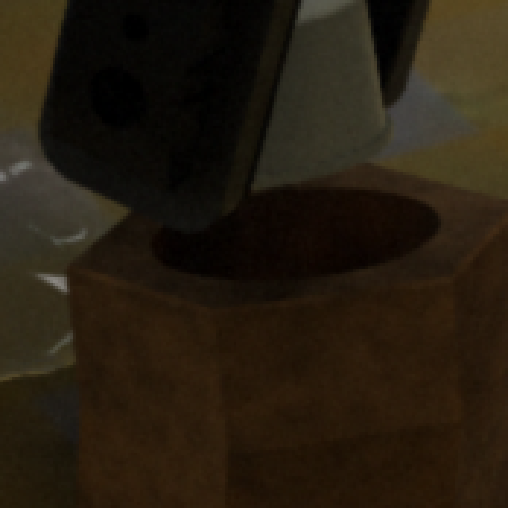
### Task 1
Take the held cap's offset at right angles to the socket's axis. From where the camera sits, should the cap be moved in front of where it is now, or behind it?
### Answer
behind

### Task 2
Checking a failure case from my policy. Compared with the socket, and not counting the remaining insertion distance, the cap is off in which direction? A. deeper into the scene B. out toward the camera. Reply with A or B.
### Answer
B

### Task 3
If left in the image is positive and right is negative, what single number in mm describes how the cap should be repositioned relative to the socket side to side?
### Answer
-4 mm

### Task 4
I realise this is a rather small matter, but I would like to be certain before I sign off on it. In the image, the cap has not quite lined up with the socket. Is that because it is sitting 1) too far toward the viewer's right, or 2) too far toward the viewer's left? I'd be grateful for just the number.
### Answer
2
